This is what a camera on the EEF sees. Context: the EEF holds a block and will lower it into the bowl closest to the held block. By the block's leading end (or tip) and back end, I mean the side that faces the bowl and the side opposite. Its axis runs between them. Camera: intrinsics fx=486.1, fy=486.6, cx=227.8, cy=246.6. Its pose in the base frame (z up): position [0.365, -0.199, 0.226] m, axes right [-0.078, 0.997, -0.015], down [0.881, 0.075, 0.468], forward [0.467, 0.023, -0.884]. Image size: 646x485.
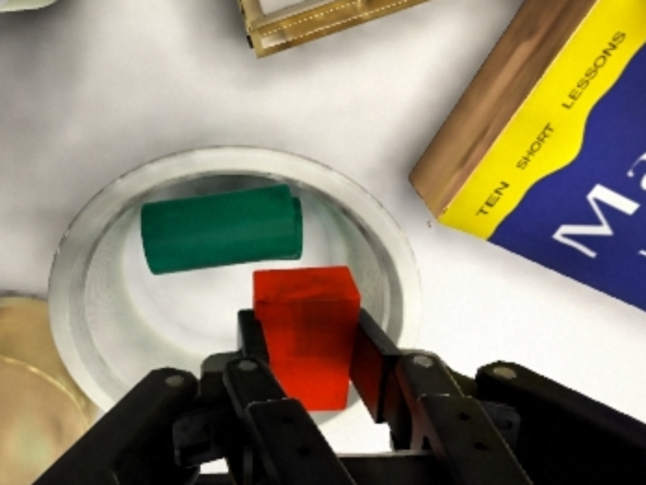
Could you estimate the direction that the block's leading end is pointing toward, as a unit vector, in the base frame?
[0.01, -0.01, -1.00]
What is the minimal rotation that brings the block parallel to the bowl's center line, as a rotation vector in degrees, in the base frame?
[1, 1, 0]
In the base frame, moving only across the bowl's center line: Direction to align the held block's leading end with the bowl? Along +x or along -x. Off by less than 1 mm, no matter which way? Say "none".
+x
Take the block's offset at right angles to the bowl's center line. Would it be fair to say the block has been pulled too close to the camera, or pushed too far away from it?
pulled
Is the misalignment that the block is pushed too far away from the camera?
No
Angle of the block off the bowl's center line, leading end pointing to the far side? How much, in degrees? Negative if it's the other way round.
1
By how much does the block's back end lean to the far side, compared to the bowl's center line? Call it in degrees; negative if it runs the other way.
-1
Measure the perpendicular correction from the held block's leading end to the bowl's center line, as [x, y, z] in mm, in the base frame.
[18.7, -21.9, 0.0]
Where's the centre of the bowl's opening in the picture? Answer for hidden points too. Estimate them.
[233, 329]
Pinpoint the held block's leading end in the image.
[296, 324]
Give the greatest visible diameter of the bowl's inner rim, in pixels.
334 px
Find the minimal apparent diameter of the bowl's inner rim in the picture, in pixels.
271 px
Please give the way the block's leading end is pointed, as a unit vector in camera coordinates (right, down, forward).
[0.00, -0.46, 0.89]
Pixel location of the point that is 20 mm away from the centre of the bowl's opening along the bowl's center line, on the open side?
[233, 361]
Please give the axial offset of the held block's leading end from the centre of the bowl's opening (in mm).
18.6 mm
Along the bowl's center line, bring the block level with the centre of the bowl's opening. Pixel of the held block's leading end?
[291, 295]
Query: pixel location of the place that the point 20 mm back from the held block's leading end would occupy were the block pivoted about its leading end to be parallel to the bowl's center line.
[303, 360]
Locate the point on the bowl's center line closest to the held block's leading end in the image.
[233, 359]
